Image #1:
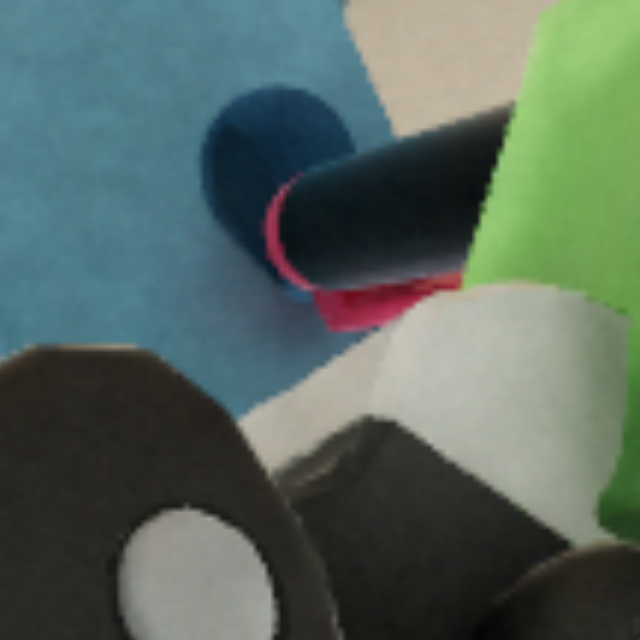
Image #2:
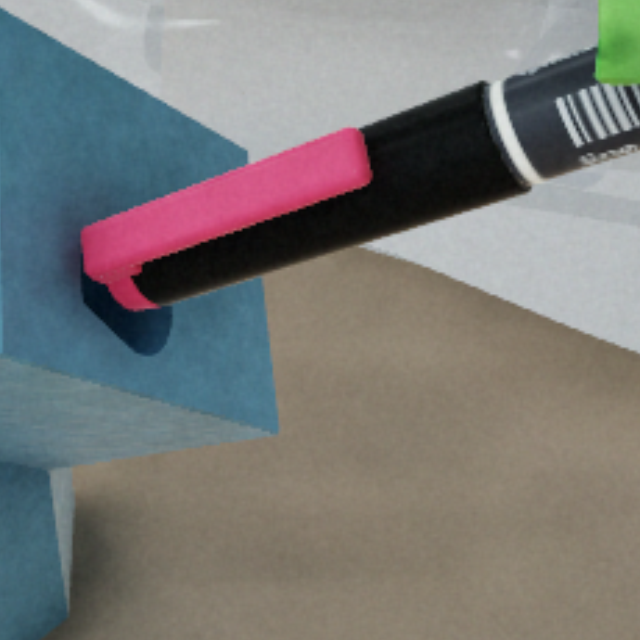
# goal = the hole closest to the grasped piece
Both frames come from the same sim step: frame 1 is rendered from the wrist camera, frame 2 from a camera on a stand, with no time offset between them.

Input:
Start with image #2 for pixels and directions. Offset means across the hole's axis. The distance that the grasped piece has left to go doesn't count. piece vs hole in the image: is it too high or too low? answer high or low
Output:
high
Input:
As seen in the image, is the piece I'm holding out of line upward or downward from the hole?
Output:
upward
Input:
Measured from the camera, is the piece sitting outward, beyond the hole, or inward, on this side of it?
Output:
Inward
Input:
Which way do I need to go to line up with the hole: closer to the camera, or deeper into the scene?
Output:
Deeper into the scene.
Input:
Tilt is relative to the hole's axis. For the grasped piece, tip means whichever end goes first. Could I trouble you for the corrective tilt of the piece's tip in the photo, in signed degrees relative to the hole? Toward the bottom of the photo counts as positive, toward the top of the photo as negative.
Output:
-4°
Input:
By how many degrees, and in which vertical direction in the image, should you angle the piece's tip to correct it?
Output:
4° up
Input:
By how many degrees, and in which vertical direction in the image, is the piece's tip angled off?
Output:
4° down
